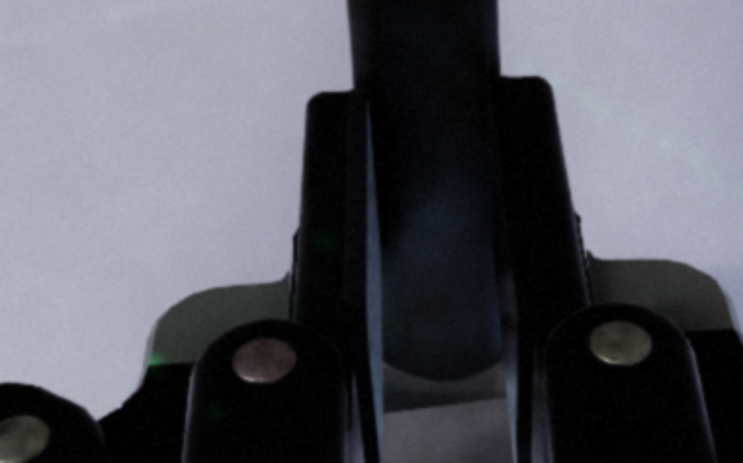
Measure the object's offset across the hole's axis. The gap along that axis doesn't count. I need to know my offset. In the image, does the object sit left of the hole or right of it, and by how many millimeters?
Right of it, 1.5 mm
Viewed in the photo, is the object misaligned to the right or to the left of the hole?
Right
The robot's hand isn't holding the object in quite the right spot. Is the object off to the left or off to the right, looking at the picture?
It's off to the right.
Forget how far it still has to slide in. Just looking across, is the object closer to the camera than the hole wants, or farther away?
closer
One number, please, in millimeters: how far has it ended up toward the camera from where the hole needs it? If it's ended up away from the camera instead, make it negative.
+1.7 mm
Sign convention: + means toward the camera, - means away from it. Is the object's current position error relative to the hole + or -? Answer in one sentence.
The error is +.
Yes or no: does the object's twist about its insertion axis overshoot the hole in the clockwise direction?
Yes
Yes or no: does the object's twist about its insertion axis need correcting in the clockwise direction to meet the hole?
No
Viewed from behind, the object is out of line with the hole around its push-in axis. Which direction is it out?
Clockwise
